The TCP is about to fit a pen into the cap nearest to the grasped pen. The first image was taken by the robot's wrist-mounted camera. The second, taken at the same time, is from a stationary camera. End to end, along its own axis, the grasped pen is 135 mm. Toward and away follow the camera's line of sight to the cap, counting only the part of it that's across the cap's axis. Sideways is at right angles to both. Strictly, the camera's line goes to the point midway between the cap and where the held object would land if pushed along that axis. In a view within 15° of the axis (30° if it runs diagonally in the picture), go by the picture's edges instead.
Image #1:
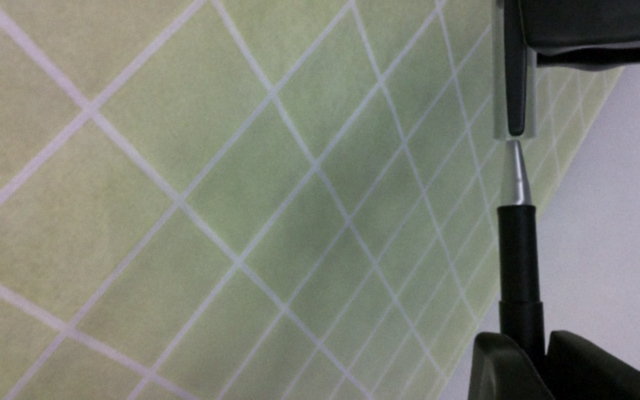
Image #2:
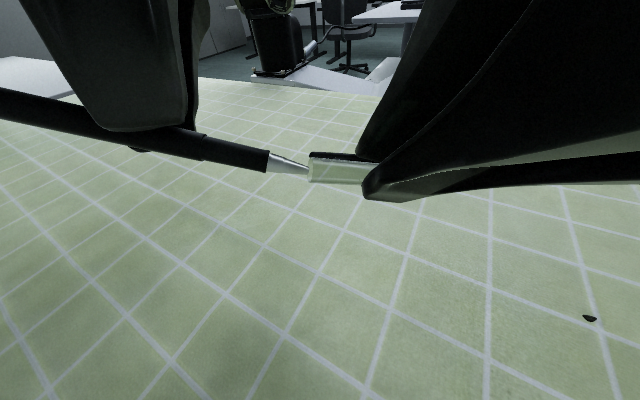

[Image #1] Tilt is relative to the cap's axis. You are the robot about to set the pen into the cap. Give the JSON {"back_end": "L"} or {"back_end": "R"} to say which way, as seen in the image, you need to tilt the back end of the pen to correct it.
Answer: {"back_end": "L"}
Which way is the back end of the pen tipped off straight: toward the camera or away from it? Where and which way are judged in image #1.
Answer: The back end is tipped toward the camera.
